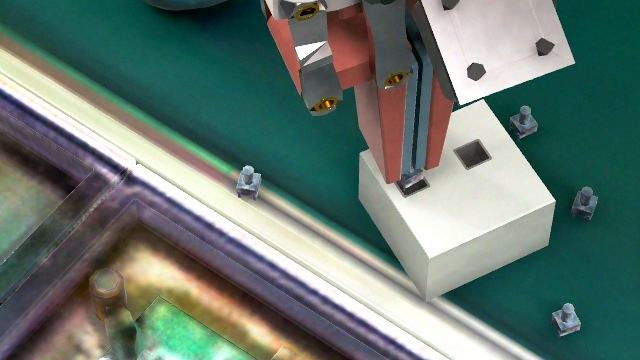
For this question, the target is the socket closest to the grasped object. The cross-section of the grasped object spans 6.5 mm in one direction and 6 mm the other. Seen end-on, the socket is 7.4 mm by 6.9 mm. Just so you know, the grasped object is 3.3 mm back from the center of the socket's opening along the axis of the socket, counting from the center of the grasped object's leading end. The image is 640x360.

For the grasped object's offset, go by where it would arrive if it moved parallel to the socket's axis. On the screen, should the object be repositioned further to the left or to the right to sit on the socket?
It should be repositioned further to the right.
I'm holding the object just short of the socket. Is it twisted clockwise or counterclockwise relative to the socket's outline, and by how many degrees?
Counterclockwise, 5 degrees.
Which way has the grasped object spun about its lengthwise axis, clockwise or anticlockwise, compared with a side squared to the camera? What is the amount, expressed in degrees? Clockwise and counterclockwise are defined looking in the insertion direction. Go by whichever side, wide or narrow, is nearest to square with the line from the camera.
34° anticlockwise
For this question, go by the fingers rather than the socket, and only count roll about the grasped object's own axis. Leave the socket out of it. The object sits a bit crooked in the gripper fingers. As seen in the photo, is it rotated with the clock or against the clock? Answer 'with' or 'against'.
against
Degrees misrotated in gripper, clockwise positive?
-11°
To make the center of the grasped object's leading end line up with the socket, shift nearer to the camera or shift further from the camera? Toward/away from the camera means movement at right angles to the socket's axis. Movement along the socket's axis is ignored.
further
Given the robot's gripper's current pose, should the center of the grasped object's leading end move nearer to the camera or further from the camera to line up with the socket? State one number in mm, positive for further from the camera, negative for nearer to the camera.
1.5
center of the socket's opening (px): (410, 181)
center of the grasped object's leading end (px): (408, 179)
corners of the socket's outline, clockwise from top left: (393, 178), (416, 168), (428, 185), (405, 195)
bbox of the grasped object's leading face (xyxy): [393, 168, 423, 191]
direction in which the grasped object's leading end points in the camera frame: [0.04, 0.59, 0.81]
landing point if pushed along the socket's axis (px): (408, 186)
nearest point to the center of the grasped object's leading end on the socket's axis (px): (411, 175)
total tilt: 3°
